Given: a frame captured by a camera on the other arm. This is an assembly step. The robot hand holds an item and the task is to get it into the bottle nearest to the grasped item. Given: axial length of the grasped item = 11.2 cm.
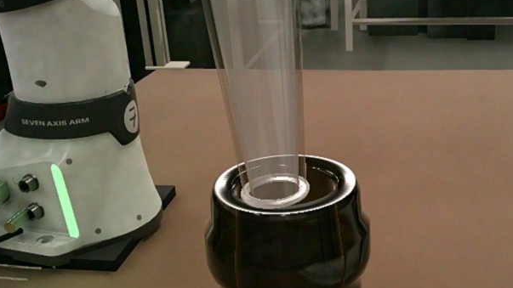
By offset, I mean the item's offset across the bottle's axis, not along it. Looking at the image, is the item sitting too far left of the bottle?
Yes
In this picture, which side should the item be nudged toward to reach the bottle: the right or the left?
It should be nudged toward the right.
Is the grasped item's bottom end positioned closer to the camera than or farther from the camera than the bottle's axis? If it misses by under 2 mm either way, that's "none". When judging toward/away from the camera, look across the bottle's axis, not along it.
Closer
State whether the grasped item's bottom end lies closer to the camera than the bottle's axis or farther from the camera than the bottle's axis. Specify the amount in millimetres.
Closer, 11.0 mm
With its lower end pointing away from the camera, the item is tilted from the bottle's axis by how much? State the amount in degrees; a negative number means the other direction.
+0.8
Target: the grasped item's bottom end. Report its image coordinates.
(275, 194)
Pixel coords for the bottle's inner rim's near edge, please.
(286, 205)
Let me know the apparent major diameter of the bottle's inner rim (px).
104 px
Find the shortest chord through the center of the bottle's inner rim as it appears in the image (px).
43 px
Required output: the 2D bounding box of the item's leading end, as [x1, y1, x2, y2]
[241, 179, 310, 210]
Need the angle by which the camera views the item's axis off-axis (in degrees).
64.1°
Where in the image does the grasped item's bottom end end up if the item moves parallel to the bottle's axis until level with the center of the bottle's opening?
(276, 208)
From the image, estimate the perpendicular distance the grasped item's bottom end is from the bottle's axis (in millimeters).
11.2 mm
